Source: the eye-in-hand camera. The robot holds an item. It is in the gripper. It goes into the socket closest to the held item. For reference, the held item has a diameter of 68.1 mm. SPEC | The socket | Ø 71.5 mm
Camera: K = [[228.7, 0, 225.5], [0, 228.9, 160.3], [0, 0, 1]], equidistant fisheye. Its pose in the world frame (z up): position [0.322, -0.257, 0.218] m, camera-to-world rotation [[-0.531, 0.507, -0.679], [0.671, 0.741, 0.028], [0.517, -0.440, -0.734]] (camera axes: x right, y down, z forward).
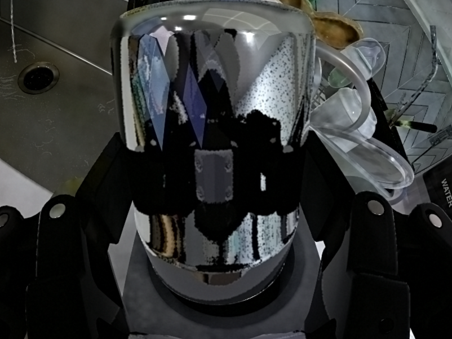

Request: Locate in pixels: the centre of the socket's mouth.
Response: [226, 249]
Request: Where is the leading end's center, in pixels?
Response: [218, 241]
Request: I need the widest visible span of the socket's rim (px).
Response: 138 px
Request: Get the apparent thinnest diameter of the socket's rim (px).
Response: 117 px
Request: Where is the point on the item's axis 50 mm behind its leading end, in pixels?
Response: [215, 153]
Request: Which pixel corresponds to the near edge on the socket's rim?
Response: [224, 316]
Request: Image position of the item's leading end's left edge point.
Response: [151, 237]
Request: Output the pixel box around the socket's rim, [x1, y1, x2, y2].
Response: [157, 198, 294, 316]
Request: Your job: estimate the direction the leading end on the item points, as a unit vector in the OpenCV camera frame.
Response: [0.00, 0.84, 0.54]
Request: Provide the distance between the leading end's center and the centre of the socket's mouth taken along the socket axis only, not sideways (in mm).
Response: 7 mm
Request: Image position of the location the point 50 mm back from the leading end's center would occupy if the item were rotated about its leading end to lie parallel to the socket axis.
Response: [218, 160]
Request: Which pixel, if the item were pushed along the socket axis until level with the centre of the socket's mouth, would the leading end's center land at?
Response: [218, 248]
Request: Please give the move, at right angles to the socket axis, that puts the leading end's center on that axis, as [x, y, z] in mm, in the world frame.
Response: [-1.6, 3.3, 2.4]
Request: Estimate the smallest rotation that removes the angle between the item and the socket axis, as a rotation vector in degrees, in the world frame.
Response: [-4, 3, 2]
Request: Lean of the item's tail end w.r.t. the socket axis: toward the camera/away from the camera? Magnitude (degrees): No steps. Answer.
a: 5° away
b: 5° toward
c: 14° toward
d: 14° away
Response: a
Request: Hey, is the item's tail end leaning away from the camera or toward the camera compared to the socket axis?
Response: away
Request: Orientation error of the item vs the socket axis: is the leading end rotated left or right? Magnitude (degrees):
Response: right, 2°
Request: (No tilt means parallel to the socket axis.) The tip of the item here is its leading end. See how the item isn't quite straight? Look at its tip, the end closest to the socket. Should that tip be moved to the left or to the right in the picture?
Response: Left
